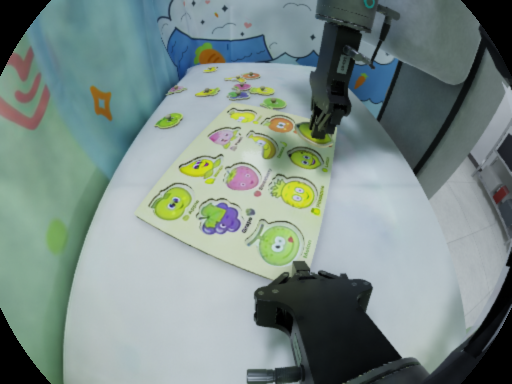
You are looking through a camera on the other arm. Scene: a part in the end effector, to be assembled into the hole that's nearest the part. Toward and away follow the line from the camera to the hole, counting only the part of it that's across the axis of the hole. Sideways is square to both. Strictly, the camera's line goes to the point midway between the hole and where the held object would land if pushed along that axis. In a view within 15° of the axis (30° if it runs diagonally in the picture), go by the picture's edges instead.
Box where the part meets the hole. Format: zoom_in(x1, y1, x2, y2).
zoom_in(240, 110, 340, 210)
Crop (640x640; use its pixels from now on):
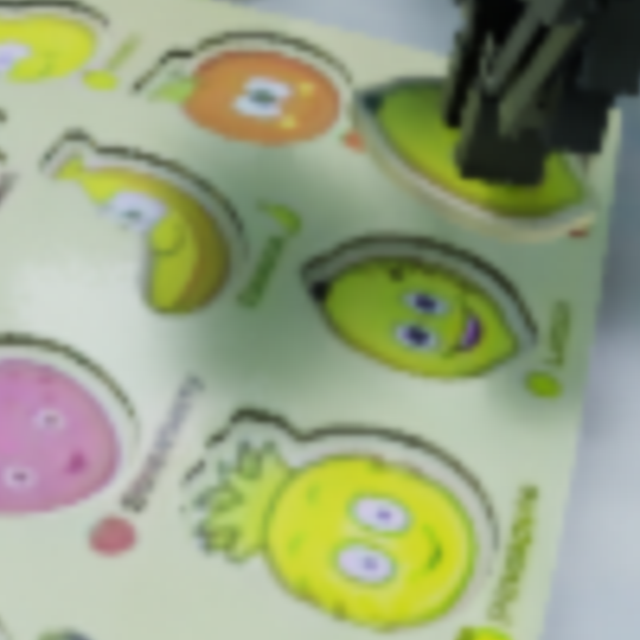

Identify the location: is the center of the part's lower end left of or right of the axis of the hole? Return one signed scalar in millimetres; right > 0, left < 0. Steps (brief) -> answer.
Leading end at [472, 160], hole at [421, 301]
Gap along the axis ≈ 42.1 mm
Pushed straight in, it lands at [434, 302]
Its miss has a component of 12.9 px right
Scale that way ≈ 4.21 px/mm
Offset = 12.9 / 4.21 = 3.1 mm
=> 3.1

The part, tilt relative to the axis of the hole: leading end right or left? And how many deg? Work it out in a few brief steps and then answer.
Leading end at [472, 160]
10 mm back along its center line: [490, 125]
If it were straight, that would be at [482, 123]
The difference has a component of 8.1 px right
At about 4.76 px/mm, that's 8.1 / 4.76 = 1.7 mm
Its upper end leans asin(1.7 / 10) = 10° that way, so its leading end points left
=> left, 10°
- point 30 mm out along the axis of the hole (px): [447, 202]
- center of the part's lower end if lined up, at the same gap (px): [458, 159]
